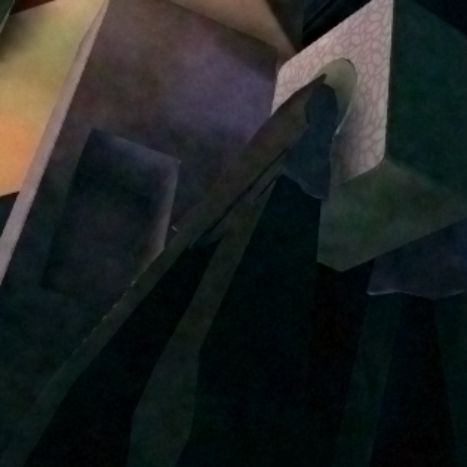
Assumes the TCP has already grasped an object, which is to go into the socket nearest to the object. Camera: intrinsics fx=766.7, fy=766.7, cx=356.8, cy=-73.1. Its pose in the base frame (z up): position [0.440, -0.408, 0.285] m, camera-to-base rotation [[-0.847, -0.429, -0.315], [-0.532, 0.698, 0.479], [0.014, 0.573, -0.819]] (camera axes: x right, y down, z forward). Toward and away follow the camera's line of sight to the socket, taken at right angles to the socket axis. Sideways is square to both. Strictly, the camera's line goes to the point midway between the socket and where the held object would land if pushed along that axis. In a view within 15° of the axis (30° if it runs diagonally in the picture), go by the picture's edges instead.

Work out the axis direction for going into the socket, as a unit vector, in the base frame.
[0.00, 1.00, 0.00]

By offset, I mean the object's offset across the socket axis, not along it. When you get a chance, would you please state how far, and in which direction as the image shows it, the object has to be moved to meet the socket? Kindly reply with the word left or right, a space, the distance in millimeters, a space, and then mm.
left 24 mm

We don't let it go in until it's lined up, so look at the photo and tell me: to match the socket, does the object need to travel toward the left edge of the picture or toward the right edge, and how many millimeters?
Toward the left edge, 24 mm

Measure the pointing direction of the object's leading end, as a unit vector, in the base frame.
[0.14, 0.98, -0.16]

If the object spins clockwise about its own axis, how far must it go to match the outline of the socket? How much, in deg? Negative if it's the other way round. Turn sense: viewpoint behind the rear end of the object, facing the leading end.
0

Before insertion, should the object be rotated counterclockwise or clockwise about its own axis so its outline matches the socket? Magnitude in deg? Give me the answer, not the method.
0°

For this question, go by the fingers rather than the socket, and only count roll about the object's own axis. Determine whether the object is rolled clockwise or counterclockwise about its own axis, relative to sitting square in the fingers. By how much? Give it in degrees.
Counterclockwise, 1°

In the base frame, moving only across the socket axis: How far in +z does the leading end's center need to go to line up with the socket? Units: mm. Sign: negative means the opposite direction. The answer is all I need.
-1

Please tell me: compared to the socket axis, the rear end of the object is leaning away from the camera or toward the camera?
Toward

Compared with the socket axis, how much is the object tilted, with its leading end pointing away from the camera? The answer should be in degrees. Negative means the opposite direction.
+5

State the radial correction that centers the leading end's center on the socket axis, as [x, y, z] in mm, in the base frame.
[26.1, 0.0, -0.5]

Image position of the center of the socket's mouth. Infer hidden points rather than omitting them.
(117, 215)

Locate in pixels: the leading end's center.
(306, 164)

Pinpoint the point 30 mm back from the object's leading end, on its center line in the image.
(407, 106)

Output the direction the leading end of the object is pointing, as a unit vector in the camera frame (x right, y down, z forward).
[-0.64, 0.53, 0.56]

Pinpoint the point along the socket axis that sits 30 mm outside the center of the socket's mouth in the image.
(175, 137)

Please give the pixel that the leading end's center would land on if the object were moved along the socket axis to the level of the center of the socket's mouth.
(225, 253)

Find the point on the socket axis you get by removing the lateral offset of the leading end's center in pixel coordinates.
(189, 117)
